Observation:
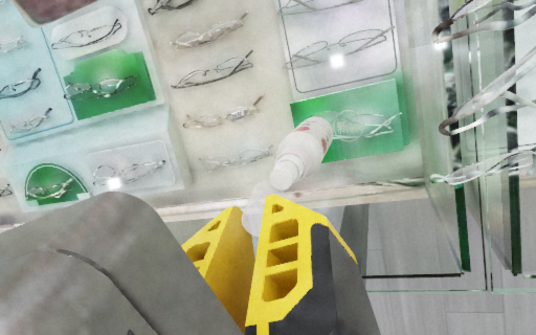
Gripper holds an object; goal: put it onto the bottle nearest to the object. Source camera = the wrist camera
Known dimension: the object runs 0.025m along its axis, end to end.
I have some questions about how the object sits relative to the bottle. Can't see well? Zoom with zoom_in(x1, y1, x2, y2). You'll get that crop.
zoom_in(210, 150, 320, 260)
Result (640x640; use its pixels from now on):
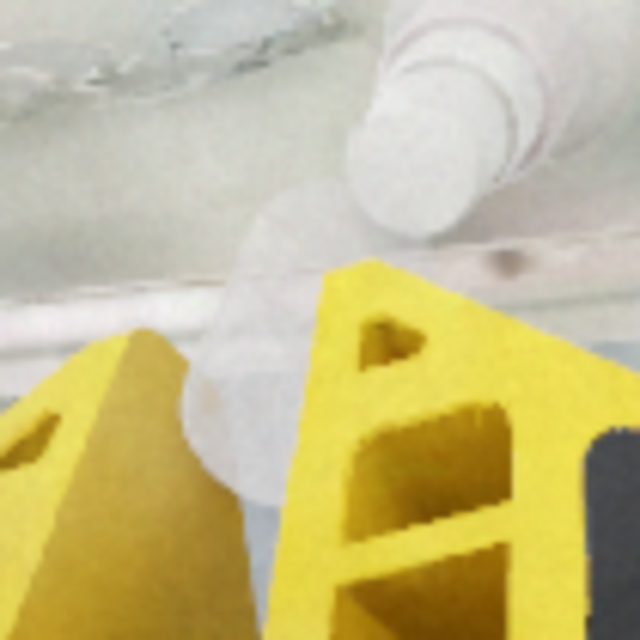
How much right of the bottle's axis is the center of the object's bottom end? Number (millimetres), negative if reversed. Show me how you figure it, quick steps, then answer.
Leading end at (339, 264), bottle at (410, 173)
Gap along the axis ≈ 8.0 mm
Pushed straight on, it lands at (365, 230)
Its miss has a component of 45.0 px left
Scale that way ≈ 10.96 px/mm
Offset = 45.0 / 10.96 = 4.1 mm
So: -4.1
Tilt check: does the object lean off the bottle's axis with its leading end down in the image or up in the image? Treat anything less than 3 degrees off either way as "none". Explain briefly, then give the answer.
Leading end at (339, 264)
20 mm back along its center line: (293, 393)
If it were straight, that would be at (264, 361)
The difference has a component of 30.1 px down in the image
At about 11.87 px/mm, that's 30.1 / 11.87 = 2.5 mm
Its tail end leans asin(2.5 / 20) = 7° that way, so its leading end points up in the image
So: up
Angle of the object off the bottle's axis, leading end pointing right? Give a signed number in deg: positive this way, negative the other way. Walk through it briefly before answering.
Leading end at (339, 264)
20 mm back along its center line: (293, 393)
If it were straight, that would be at (264, 361)
The difference has a component of 27.4 px right
At about 12.54 px/mm, that's 27.4 / 12.54 = 2.2 mm
Its tail end leans asin(2.2 / 20) = 6° that way, so its leading end points left
So: -6
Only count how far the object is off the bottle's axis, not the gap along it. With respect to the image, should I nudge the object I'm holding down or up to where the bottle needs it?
up
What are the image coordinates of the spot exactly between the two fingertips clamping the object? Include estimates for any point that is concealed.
(262, 331)
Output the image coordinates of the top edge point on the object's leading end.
(337, 179)
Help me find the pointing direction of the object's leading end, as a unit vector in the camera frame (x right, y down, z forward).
[0.18, -0.42, 0.89]
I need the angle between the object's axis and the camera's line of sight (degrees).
32
